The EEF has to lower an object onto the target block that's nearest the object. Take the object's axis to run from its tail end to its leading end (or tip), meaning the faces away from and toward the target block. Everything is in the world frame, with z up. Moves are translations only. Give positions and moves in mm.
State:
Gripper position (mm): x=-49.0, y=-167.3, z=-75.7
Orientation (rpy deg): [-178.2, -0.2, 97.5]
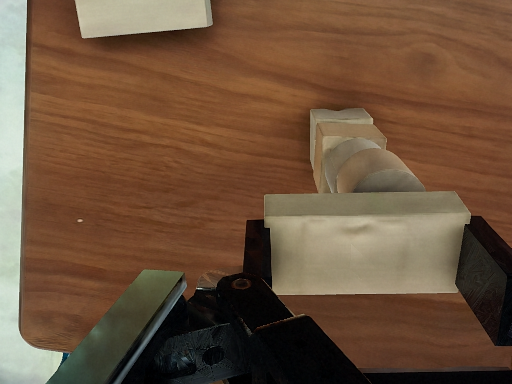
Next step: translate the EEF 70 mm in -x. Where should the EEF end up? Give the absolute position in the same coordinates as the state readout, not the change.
x=-119.0, y=-167.3, z=-75.7
